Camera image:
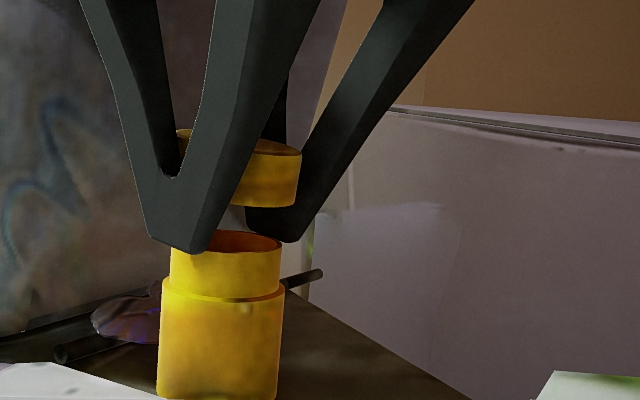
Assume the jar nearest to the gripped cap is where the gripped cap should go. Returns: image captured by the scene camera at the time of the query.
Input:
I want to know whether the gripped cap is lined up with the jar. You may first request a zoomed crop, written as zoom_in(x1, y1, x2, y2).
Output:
zoom_in(140, 120, 340, 320)
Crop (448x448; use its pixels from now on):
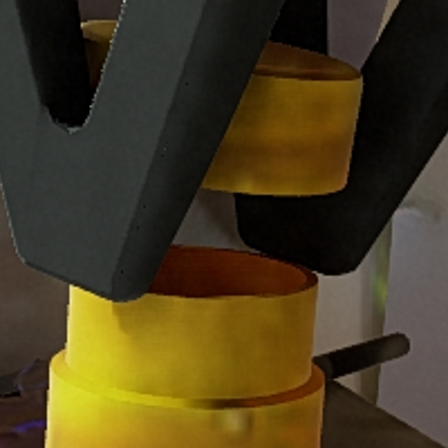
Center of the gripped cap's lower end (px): (202, 159)
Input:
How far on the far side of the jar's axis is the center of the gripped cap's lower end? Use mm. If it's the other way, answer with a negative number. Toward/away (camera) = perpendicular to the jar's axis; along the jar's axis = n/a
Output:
-2.1
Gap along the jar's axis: 11.5 mm
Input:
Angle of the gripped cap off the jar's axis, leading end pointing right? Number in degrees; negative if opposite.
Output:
-5
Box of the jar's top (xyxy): [72, 244, 317, 299]
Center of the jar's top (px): (196, 270)
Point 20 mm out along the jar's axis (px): (210, 71)
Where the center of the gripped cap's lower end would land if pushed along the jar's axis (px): (194, 274)
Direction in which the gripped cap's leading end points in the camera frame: [-0.17, 0.97, 0.17]
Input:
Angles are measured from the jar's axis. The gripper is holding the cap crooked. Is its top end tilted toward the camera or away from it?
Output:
toward
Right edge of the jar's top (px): (319, 278)
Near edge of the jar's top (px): (194, 298)
